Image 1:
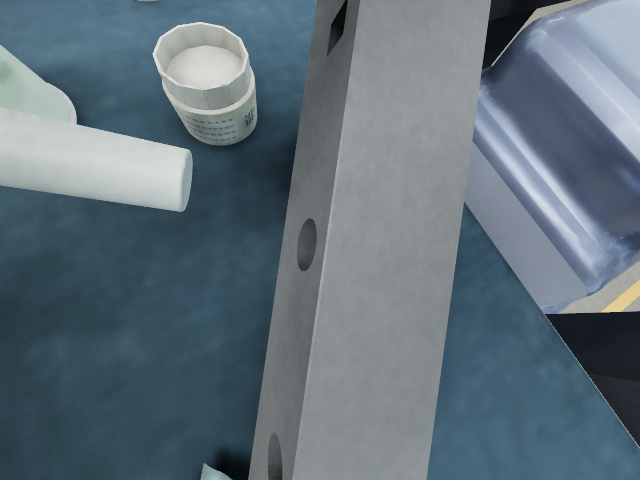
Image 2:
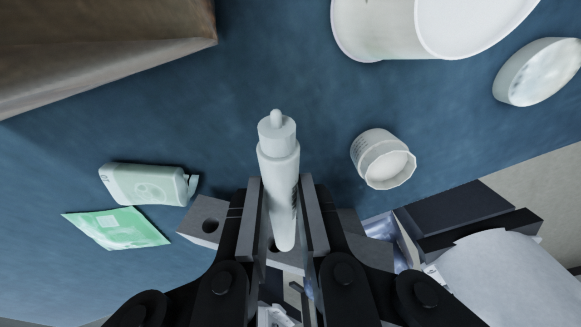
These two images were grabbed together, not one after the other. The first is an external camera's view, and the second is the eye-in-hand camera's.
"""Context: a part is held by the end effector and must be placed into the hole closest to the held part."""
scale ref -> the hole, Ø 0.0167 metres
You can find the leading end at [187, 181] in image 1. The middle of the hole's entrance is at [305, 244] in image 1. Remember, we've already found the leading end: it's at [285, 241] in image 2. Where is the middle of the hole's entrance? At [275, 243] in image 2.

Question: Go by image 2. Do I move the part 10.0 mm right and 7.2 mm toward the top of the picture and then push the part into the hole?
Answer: No. That move goes the wrong way. Swing the part's tail end 3° toward the bottom of the picture, pivoting on its leading end. Shift the part 10.0 mm left and 7.2 mm toward the top of the picture. Then push it straight in.
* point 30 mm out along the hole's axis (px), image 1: [201, 230]
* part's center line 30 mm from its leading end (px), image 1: [25, 151]
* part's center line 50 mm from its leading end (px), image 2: [283, 214]
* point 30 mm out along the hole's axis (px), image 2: [273, 234]
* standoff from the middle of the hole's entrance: 34.6 mm
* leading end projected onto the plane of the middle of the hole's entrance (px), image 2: [285, 251]
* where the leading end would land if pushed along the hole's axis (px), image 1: [316, 207]
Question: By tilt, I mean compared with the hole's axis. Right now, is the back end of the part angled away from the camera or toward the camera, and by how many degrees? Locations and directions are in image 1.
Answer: Away from the camera, 3 degrees
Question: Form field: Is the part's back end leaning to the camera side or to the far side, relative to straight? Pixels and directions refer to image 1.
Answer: The back end leans 3° to the far side.
